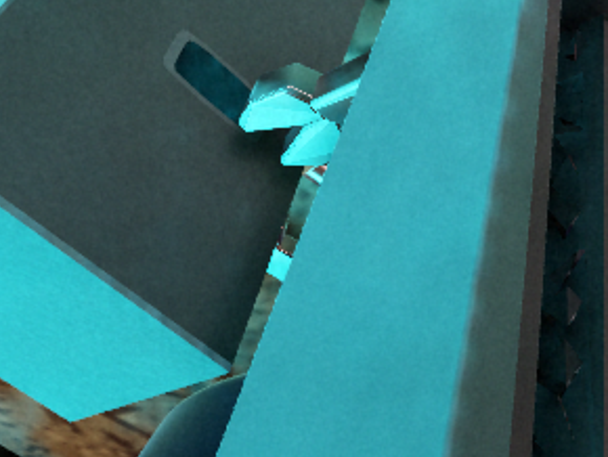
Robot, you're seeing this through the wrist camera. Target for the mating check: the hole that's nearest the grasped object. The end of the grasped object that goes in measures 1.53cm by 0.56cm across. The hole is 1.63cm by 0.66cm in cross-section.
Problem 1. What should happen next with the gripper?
Move the grasped object 8.9 mm up in the image and 4.3 mm away from the camera. Then slide it straight in.
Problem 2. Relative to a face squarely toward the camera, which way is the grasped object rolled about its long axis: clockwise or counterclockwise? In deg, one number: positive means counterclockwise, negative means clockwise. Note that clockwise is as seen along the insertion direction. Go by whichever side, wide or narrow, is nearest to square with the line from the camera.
36
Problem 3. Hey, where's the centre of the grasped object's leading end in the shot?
(266, 133)
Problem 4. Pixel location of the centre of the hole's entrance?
(219, 86)
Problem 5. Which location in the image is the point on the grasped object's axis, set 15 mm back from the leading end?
(345, 95)
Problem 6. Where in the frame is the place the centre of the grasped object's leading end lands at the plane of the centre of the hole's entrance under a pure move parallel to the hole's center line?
(222, 154)
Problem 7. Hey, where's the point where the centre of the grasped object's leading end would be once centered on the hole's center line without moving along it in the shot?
(261, 64)
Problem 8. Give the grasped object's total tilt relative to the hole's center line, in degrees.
0 degrees
